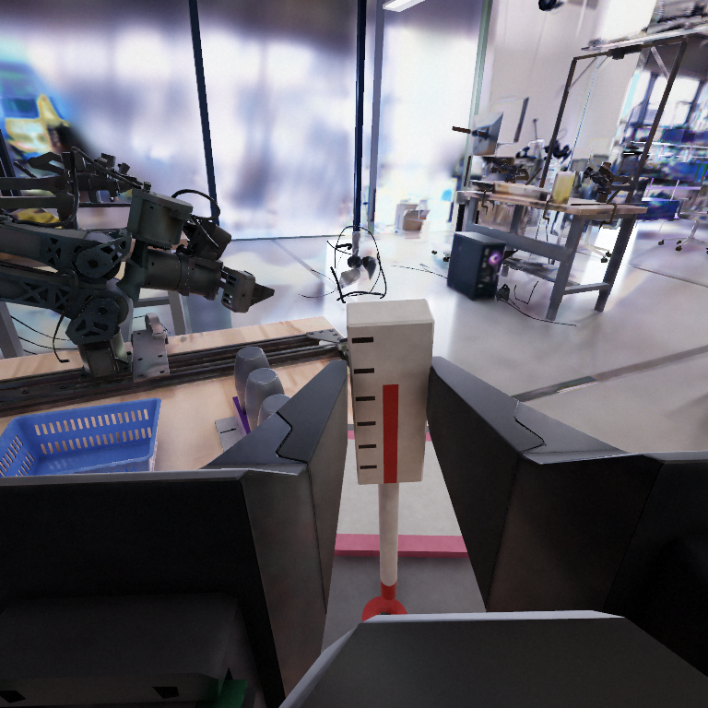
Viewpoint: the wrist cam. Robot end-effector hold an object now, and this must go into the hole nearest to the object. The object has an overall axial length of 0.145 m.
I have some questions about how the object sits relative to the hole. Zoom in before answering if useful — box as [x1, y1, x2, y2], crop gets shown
[310, 540, 440, 670]
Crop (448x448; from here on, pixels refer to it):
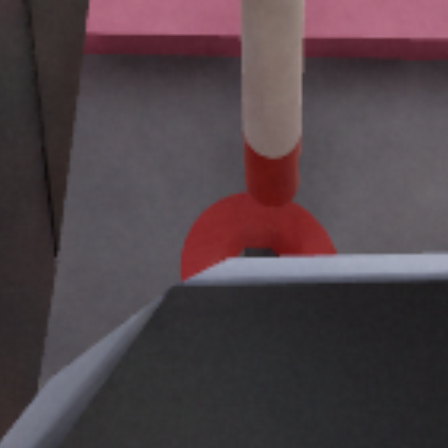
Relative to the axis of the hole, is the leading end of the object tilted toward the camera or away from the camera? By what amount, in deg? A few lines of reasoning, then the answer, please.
Leading end at (272, 191)
30 mm back along its center line: (271, 73)
If it were straight, that would be at (292, 40)
The difference has a component of 34.5 px toward the camera
At about 7.62 px/mm, that's 34.5 / 7.62 = 4.5 mm
Its top leans asin(4.5 / 30) = 9° that way, so its leading end points away from the camera
=> 9 degrees away
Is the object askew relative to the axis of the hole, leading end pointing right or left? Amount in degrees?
3 degrees right
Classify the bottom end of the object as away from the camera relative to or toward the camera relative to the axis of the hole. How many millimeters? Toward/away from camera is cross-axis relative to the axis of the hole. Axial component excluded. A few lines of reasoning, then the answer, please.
Leading end at (272, 191), hole at (261, 272)
Gap along the axis ≈ 18.8 mm
Pushed straight in, it lands at (260, 275)
Its miss has a component of 2.9 px toward the camera
Scale that way ≈ 7.63 px/mm
Offset = 2.9 / 7.63 = 0.4 mm
=> 0.4 mm toward
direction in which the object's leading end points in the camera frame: [0.05, 0.81, 0.58]
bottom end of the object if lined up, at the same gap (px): (272, 189)
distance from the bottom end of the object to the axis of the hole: 0.4 mm
